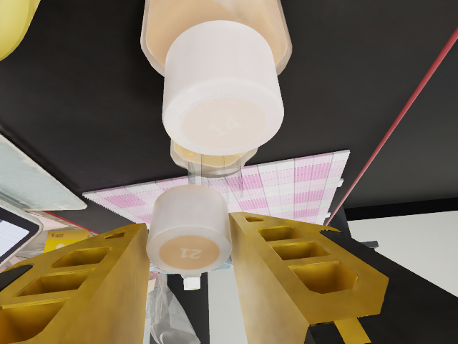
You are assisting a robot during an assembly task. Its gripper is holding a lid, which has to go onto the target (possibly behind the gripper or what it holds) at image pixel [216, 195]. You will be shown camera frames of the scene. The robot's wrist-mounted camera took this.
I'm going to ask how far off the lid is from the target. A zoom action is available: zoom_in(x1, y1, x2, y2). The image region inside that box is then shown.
zoom_in(100, 150, 280, 330)
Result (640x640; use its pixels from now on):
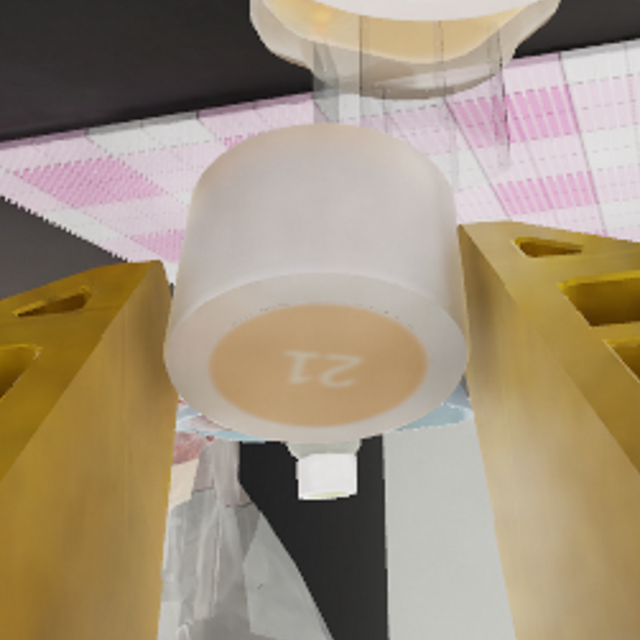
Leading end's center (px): x=325, y=217
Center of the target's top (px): x=415, y=163
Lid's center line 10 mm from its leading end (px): x=322, y=292
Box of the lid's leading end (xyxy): [189, 121, 455, 297]
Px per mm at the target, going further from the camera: 3.4
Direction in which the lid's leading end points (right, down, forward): [-0.08, -0.64, 0.76]
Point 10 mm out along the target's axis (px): x=419, y=249
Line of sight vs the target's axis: 68°
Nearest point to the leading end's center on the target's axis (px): x=417, y=216
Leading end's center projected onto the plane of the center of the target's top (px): x=324, y=163
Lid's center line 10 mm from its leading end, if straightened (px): x=325, y=309
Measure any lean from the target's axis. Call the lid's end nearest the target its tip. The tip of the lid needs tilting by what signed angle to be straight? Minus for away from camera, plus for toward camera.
+22°
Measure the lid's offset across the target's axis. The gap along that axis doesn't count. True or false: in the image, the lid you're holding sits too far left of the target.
True
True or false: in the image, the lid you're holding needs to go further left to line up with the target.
False
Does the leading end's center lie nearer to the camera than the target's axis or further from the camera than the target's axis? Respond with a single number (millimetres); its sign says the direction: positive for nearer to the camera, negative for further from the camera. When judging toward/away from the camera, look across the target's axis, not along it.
1
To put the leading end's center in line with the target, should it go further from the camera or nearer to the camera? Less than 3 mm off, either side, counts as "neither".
neither
